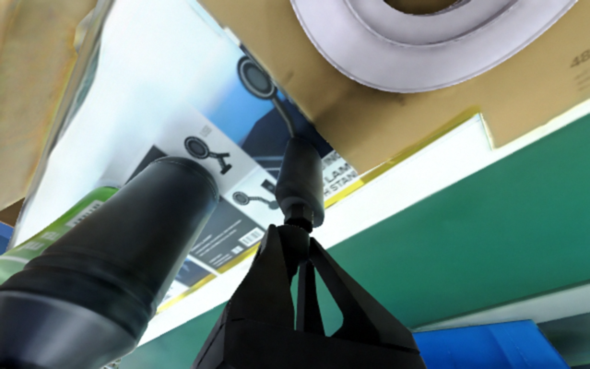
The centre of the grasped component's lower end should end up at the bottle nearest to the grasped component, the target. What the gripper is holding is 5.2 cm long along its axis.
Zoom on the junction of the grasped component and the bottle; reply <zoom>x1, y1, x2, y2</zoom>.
<zoom>230, 200, 330, 300</zoom>
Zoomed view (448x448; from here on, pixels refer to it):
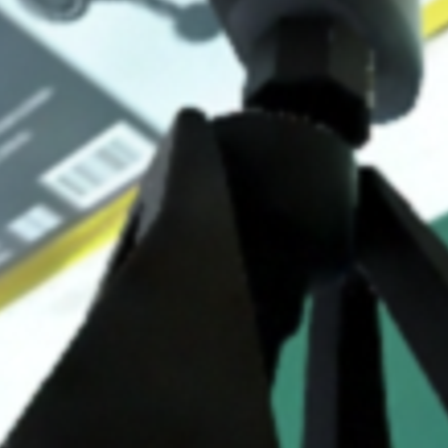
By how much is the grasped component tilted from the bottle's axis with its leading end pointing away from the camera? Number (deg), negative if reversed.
-14
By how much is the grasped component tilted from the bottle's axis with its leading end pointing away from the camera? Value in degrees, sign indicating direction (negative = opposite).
-14
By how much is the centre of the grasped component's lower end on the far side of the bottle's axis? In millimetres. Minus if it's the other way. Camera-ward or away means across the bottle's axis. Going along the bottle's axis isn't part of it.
-1
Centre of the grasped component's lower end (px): (269, 156)
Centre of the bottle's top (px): (306, 122)
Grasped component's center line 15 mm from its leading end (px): (256, 255)
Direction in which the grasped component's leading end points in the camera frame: [0.10, -0.75, 0.65]
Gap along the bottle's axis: 8 mm
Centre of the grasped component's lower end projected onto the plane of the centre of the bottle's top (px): (274, 114)
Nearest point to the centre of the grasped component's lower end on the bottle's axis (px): (302, 164)
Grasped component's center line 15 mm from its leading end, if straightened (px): (257, 241)
